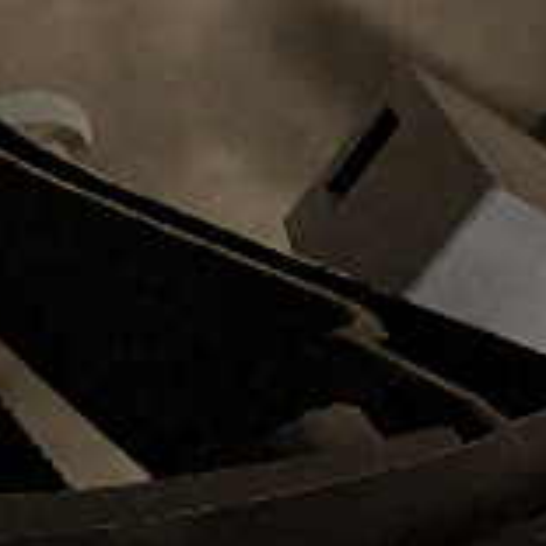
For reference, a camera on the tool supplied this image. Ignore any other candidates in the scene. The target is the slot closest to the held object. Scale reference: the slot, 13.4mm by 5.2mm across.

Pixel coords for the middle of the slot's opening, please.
[361, 156]

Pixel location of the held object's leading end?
[81, 159]

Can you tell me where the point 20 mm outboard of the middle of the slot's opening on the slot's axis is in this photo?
[228, 83]

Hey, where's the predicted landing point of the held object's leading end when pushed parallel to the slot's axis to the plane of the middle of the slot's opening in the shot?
[315, 275]

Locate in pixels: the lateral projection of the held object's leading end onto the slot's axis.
[139, 34]

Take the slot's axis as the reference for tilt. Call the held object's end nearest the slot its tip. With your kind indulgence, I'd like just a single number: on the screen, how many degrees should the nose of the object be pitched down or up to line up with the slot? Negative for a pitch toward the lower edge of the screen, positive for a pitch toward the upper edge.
-10°

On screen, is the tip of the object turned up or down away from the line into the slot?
up

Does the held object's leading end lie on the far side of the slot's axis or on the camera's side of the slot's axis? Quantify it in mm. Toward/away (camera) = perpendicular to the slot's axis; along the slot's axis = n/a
3.7 mm to the camera's side

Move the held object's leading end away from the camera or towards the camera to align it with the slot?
Away

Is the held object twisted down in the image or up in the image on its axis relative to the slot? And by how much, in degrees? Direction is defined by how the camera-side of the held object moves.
15 degrees down

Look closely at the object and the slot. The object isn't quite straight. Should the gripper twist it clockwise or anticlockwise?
anticlockwise

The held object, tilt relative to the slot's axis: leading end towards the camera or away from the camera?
Away

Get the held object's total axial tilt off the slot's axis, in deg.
17
